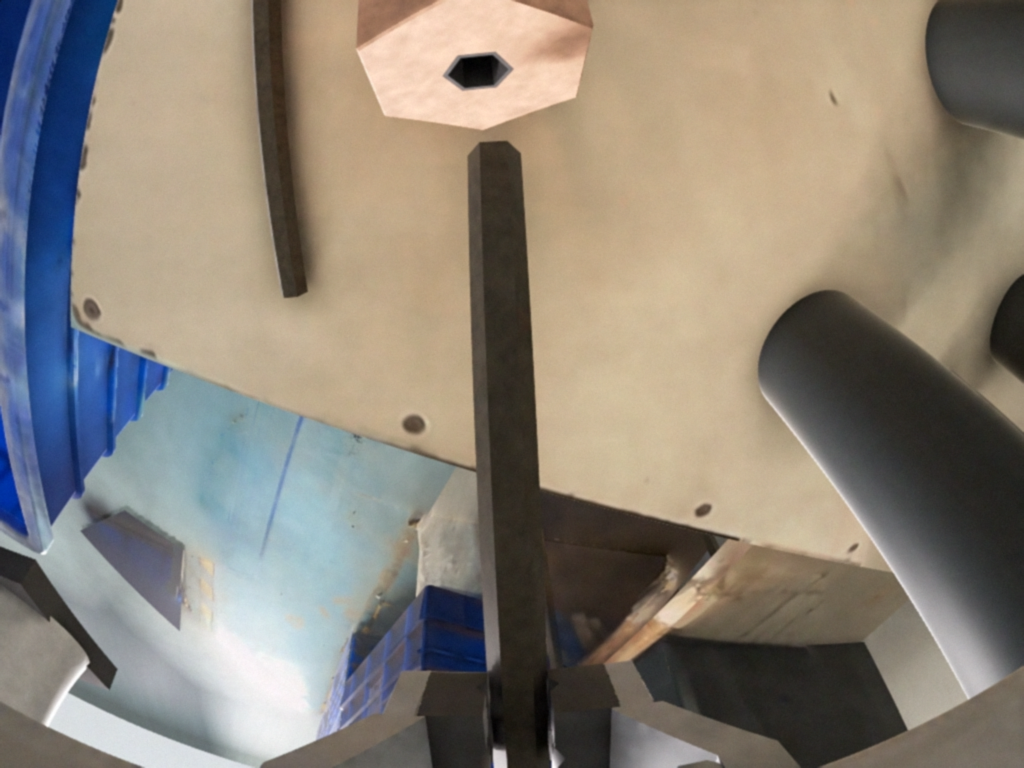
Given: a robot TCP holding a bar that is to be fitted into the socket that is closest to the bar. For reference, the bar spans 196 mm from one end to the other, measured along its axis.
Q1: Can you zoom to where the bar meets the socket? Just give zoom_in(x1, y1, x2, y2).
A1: zoom_in(340, 0, 690, 350)
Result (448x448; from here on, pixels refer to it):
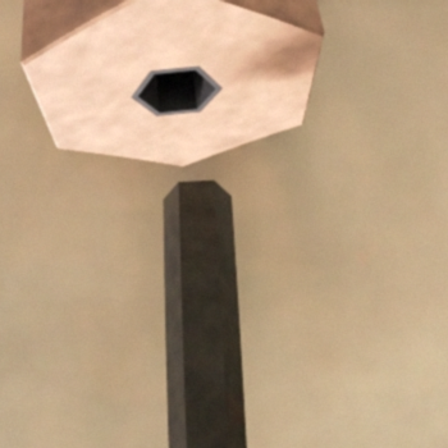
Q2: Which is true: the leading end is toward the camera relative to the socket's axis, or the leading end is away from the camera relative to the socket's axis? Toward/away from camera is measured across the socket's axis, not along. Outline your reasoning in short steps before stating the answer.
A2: Leading end at [197, 197], socket at [176, 92]
Gap along the axis ≈ 16.8 mm
Pushed straight in, it lands at [187, 108]
Its miss has a component of 17.0 px away from the camera
Scale that way ≈ 3.57 px/mm
Offset = 17.0 / 3.57 = 4.8 mm
=> away
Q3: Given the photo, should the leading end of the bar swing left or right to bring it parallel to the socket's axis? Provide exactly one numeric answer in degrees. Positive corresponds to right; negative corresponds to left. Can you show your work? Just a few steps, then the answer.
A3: Leading end at [197, 197]
30 mm back along its center line: [205, 386]
If it were straight, that would be at [218, 391]
The difference has a component of 12.7 px left
At about 7.38 px/mm, that's 12.7 / 7.38 = 1.7 mm
Its back end leans asin(1.7 / 30) = 3° that way, so its leading end points right
=> -3
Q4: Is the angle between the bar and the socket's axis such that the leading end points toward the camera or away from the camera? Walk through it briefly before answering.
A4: Leading end at [197, 197]
30 mm back along its center line: [205, 386]
If it were straight, that would be at [218, 391]
The difference has a component of 4.8 px toward the camera
At about 1.33 px/mm, that's 4.8 / 1.33 = 3.6 mm
Its back end leans asin(3.6 / 30) = 7° that way, so its leading end points away from the camera
=> away
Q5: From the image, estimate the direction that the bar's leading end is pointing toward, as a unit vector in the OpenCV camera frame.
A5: [-0.05, -0.99, 0.14]
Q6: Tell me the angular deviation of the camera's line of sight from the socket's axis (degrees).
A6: 53
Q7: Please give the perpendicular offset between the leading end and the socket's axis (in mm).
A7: 5.0
